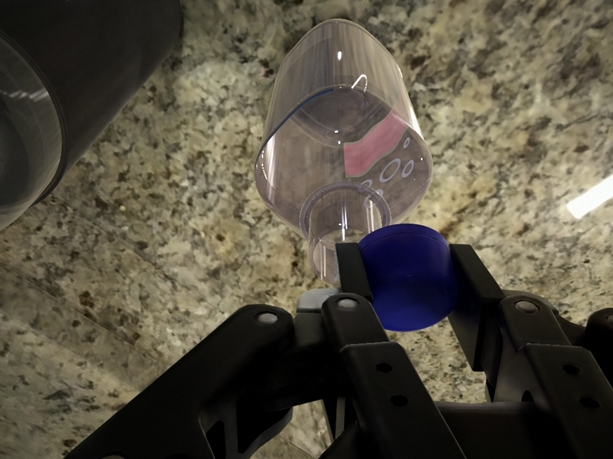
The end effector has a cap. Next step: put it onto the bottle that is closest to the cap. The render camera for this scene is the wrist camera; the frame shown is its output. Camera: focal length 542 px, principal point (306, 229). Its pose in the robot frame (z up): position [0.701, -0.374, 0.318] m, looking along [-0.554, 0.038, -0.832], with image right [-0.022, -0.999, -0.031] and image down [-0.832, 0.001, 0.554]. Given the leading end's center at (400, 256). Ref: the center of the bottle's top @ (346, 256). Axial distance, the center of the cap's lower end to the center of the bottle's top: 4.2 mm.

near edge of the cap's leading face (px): (397, 223)
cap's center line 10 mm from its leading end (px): (404, 281)
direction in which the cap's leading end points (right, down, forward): [0.00, -0.72, 0.69]
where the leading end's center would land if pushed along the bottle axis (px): (398, 248)
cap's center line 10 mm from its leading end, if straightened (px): (404, 276)

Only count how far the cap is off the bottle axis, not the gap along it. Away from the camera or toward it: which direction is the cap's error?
Toward the camera.

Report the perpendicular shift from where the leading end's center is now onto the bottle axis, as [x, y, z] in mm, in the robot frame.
[-3.3, 16.4, 0.0]

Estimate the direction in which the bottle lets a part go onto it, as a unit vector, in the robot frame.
[0.00, 0.00, -1.00]

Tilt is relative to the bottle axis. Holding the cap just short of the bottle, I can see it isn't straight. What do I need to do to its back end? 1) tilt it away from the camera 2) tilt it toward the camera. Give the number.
2

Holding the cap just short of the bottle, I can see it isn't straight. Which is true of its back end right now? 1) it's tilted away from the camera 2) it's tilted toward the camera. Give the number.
1
